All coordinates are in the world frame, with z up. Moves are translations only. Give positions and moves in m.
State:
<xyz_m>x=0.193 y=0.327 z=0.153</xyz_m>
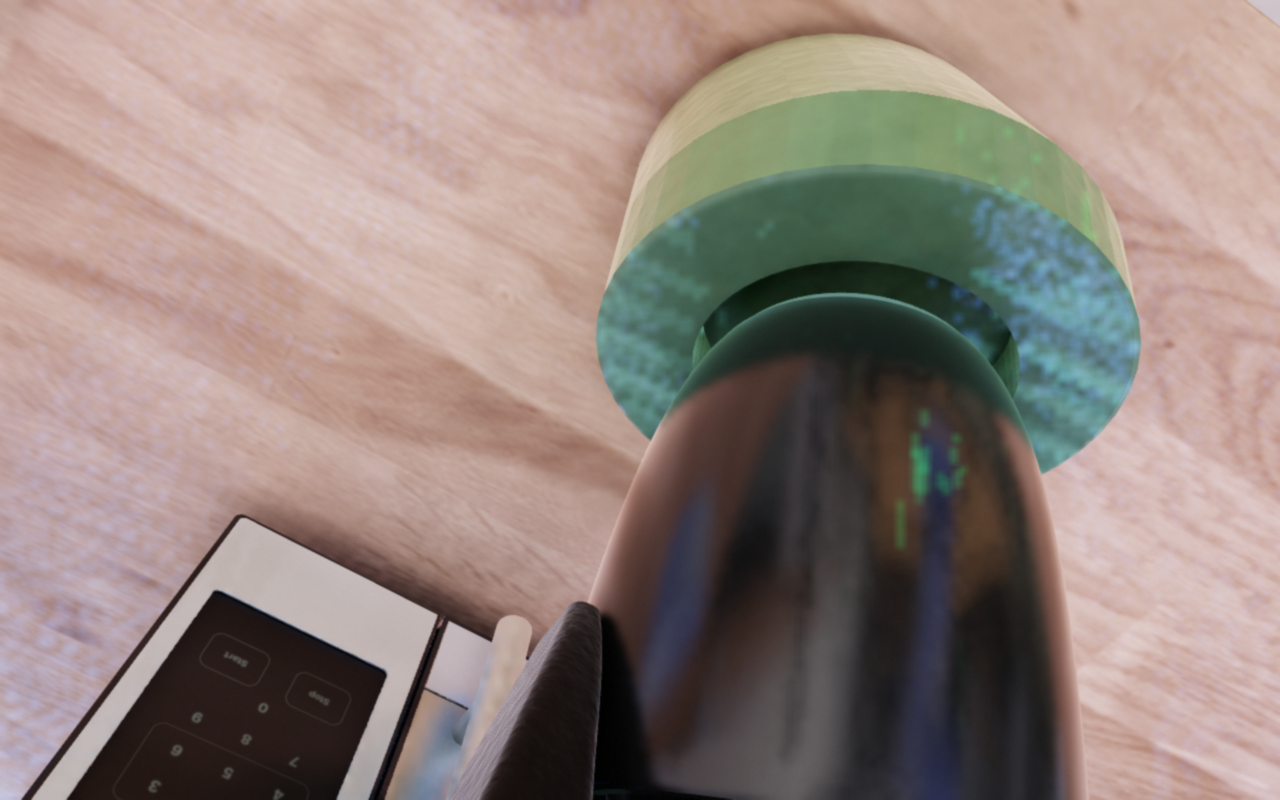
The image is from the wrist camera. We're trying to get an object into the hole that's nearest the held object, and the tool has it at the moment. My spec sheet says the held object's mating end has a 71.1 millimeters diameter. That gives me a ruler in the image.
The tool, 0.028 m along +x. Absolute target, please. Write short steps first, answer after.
Now at x=0.193 y=0.327 z=0.153
Move by x=0.028 y=0.000 z=0.000
x: 0.193 + 0.028 = 0.221
y: 0.327 + 0.000 = 0.327
z: 0.153 + 0.000 = 0.153
Answer: x=0.221 y=0.327 z=0.153
